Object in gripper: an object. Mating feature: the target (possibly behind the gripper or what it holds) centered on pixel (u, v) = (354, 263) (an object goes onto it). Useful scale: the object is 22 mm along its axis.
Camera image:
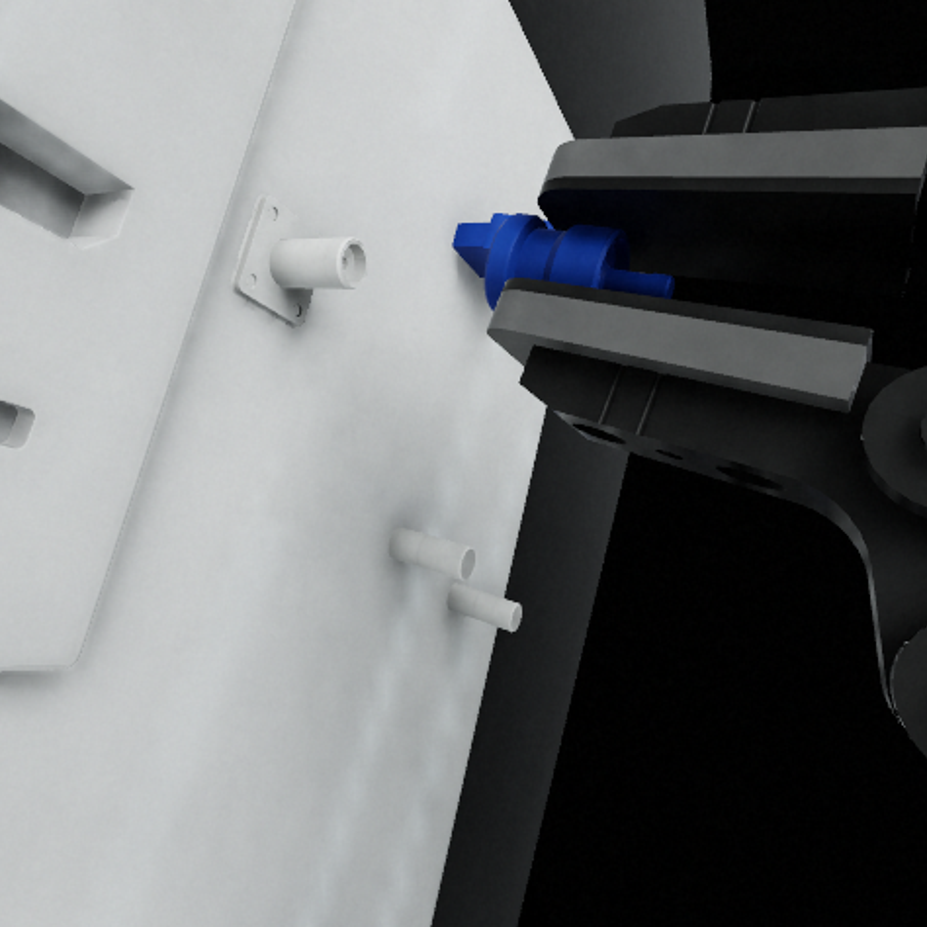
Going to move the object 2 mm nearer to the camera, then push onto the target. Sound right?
Not yet. Swing the object's tail end 8 degrees toward the top of the picture, pivoting on its leading end. Then make that move, and push it straight on.
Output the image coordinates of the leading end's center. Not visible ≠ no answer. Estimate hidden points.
(507, 264)
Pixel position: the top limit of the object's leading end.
(516, 212)
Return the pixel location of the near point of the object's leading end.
(484, 264)
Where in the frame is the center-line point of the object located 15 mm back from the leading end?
(615, 282)
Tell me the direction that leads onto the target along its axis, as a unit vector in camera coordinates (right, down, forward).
[-0.79, -0.11, 0.60]
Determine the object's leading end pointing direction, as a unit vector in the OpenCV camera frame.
[-0.78, -0.25, 0.58]
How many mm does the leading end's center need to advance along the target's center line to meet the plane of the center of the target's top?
25 mm
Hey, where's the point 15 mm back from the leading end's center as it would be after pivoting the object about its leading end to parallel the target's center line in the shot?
(618, 264)
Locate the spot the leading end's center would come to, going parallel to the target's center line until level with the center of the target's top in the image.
(362, 265)
